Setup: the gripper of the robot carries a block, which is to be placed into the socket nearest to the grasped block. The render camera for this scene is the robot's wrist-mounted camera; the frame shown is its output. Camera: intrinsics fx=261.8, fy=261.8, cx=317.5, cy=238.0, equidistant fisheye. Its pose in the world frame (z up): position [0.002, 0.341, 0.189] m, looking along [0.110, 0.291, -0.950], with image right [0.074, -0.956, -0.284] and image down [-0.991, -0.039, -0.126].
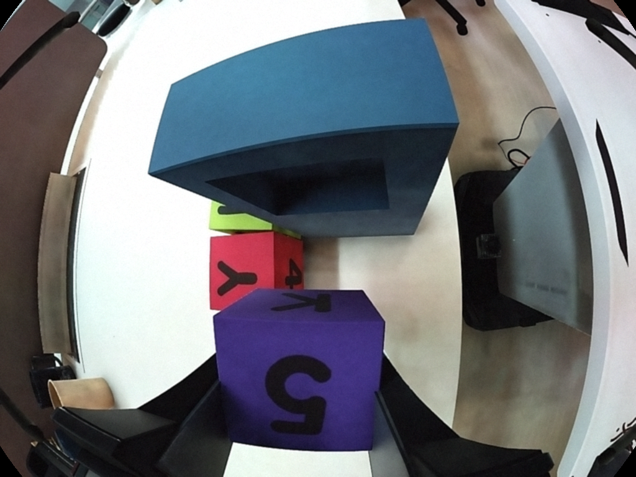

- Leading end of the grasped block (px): [304, 301]
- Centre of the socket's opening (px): [311, 195]
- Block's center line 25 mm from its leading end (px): [304, 362]
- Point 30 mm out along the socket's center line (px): [310, 285]
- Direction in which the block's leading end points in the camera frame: [0.00, -1.00, 0.01]
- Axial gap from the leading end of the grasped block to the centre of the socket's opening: 36.5 mm
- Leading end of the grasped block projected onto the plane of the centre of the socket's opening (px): [305, 204]
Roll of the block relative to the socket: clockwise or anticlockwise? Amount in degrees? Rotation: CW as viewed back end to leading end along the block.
15° clockwise
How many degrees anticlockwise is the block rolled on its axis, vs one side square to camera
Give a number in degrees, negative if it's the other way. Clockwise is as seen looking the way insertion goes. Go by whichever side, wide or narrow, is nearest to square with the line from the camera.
5
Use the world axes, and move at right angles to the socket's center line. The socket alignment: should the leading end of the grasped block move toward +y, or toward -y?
-y
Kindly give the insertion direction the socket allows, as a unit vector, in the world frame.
[1.00, 0.07, 0.00]
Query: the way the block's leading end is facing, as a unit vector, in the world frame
[0.99, 0.04, 0.11]
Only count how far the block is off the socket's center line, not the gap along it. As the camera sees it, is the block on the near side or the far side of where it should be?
the far side
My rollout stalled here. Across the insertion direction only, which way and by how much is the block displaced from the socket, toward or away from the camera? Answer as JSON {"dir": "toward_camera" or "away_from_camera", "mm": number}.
{"dir": "away_from_camera", "mm": 11.2}
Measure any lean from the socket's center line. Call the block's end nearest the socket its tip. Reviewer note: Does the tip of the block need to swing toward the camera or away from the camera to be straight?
The tip needs to swing 7° away from the camera.
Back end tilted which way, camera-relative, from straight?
Away from the camera.
